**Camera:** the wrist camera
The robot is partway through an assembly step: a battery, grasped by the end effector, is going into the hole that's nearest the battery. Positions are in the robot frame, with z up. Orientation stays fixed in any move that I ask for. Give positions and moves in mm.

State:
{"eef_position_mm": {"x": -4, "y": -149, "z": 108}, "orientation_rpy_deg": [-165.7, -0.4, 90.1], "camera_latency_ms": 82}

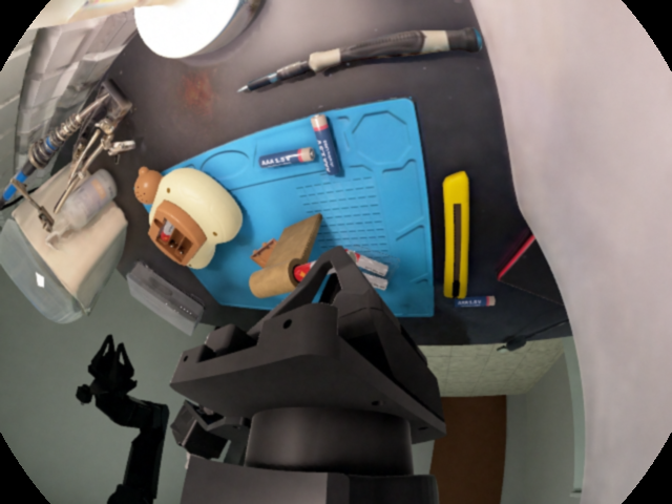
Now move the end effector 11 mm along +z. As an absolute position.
{"x": -4, "y": -149, "z": 119}
